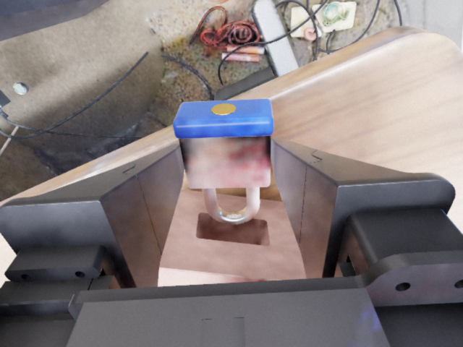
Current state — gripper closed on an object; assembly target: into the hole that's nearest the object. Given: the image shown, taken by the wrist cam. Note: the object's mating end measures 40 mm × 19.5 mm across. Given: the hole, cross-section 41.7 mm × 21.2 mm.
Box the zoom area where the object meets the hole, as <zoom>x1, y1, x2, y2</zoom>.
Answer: <zoom>130, 110, 340, 320</zoom>
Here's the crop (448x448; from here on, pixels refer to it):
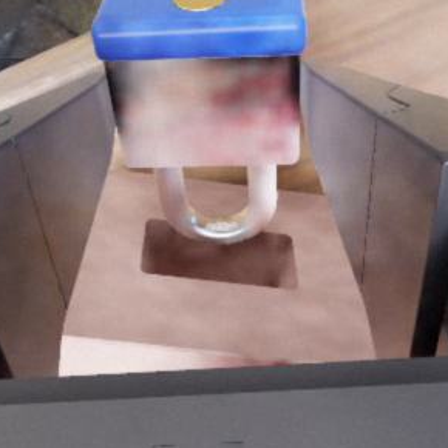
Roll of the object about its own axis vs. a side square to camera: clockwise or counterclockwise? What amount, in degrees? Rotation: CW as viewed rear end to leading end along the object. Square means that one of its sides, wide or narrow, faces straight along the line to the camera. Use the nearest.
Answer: Clockwise, 6.1°
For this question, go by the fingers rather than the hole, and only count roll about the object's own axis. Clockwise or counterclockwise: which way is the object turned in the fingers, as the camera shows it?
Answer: clockwise
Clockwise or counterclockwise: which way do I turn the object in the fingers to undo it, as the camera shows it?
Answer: counterclockwise
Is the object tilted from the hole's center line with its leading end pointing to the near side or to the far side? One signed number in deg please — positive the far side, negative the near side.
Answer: +5.7
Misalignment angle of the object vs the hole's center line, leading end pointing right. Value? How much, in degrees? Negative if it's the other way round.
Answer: +11.7
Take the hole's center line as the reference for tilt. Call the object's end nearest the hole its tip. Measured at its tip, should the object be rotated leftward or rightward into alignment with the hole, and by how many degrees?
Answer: Leftward, 11.7°
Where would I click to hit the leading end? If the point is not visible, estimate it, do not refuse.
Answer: (221, 240)
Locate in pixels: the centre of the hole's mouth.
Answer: (219, 252)
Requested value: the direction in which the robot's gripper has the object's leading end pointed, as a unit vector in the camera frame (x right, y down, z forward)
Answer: [0.07, 0.79, 0.61]
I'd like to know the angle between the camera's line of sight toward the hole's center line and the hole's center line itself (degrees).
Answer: 46.8°
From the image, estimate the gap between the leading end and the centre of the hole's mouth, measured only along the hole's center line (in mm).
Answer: 4.0 mm
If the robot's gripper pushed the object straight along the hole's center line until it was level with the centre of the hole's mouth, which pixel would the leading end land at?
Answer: (218, 251)
